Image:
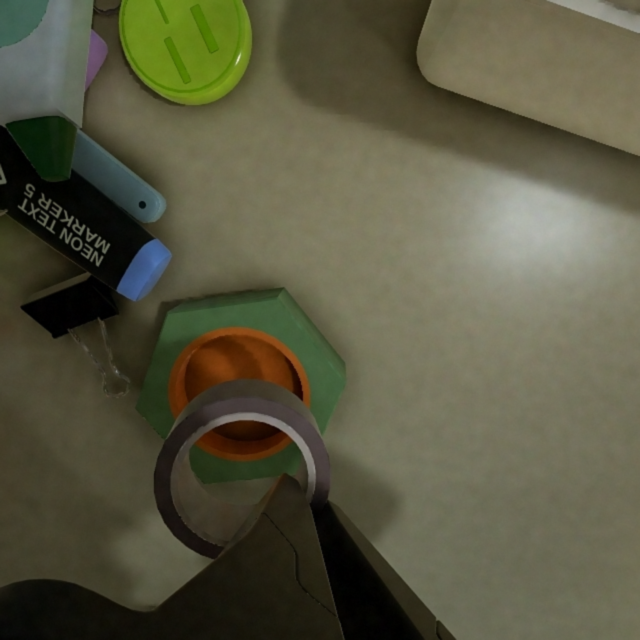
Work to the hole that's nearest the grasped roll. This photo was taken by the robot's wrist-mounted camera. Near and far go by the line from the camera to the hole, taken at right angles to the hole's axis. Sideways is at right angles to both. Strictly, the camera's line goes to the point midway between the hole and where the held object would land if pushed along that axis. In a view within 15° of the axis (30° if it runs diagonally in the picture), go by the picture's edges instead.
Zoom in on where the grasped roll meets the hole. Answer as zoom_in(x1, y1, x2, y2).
zoom_in(150, 280, 450, 580)
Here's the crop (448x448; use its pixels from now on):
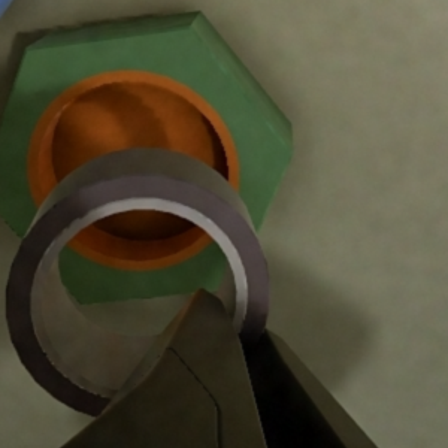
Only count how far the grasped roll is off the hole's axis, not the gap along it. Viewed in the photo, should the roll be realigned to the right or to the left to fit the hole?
Left
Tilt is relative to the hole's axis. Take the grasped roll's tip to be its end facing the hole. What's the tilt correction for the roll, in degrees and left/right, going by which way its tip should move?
6.1° right
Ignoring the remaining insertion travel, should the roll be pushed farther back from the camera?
Yes.
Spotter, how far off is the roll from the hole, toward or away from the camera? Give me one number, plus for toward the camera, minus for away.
+4.8 mm
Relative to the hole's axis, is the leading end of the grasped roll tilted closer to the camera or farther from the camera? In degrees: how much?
9.2° farther
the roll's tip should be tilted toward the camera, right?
yes
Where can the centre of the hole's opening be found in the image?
[132, 173]
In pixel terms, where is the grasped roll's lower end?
[143, 257]
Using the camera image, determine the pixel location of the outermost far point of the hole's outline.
[98, 252]
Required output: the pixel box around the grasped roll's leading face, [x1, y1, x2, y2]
[26, 146, 256, 364]
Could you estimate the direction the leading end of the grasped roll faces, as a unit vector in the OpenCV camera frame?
[-0.13, -0.12, 0.98]
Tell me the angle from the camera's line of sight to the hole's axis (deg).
25.0
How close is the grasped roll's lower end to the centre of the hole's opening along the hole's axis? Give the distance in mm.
37.5 mm
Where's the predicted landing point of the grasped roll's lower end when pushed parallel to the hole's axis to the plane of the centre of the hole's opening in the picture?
[176, 169]
